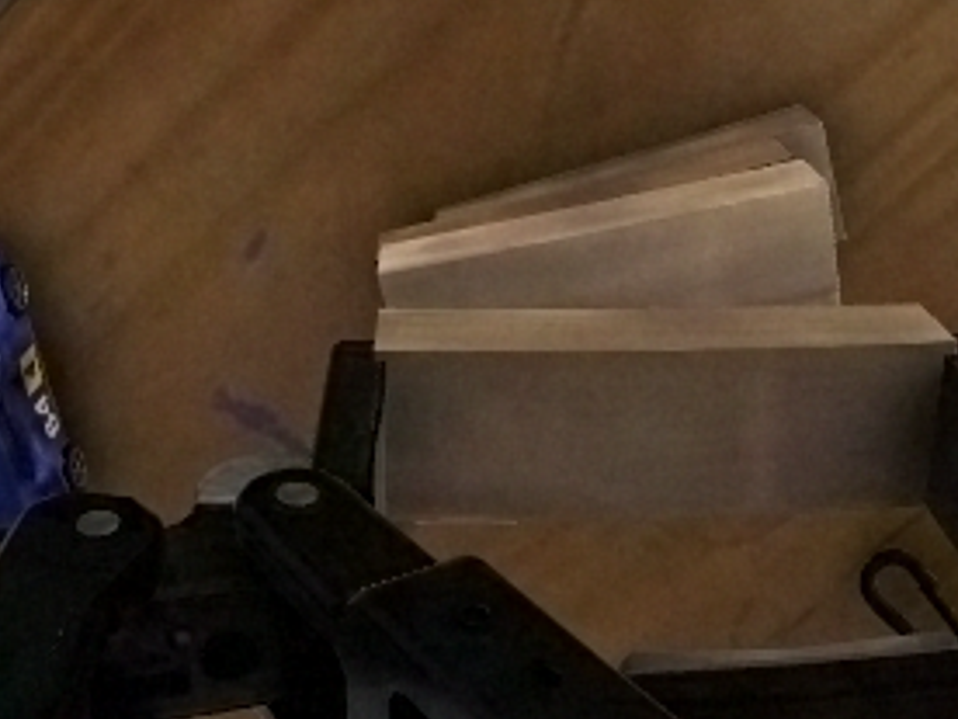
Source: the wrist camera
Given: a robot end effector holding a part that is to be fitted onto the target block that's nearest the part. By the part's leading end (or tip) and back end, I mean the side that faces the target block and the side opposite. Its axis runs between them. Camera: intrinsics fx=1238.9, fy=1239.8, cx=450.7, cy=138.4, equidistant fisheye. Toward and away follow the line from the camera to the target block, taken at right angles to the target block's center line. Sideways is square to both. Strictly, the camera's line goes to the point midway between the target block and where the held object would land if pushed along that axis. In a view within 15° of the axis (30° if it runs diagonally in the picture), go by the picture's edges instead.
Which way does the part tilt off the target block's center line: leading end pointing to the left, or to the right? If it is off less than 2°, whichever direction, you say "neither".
neither

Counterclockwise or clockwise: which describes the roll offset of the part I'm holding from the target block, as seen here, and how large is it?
Clockwise, 12°.

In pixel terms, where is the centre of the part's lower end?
(653, 391)

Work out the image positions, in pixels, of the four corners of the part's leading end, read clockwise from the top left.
(377, 307), (919, 302), (897, 458), (379, 471)

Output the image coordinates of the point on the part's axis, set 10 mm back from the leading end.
(666, 422)

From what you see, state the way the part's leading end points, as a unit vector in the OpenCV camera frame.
[-0.01, -0.22, 0.98]

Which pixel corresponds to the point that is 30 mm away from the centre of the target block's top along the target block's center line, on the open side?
(646, 375)

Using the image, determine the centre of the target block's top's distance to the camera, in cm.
20.4 cm

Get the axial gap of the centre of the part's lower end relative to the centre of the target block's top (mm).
35.4

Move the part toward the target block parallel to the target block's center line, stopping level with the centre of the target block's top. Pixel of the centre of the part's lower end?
(617, 297)
